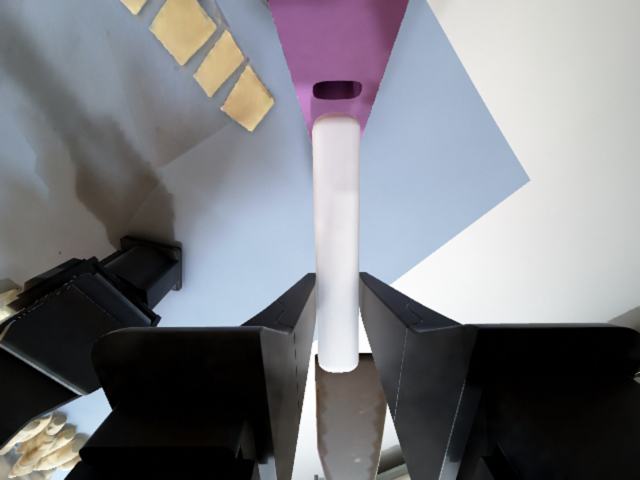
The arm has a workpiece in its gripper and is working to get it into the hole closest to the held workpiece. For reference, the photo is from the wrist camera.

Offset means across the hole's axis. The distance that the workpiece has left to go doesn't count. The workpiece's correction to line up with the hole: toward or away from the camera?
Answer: Away
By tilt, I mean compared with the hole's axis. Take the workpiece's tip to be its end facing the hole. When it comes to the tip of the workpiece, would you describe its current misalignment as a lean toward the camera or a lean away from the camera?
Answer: Toward
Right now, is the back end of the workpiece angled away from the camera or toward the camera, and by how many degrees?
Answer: Away from the camera, 3 degrees
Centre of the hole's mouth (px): (337, 90)
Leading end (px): (335, 113)
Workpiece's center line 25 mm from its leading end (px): (336, 175)
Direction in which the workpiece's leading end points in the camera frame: [-0.02, -0.99, -0.16]
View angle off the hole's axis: 62 degrees
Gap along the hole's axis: 1.09 cm
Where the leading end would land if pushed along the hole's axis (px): (335, 85)
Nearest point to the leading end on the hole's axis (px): (337, 117)
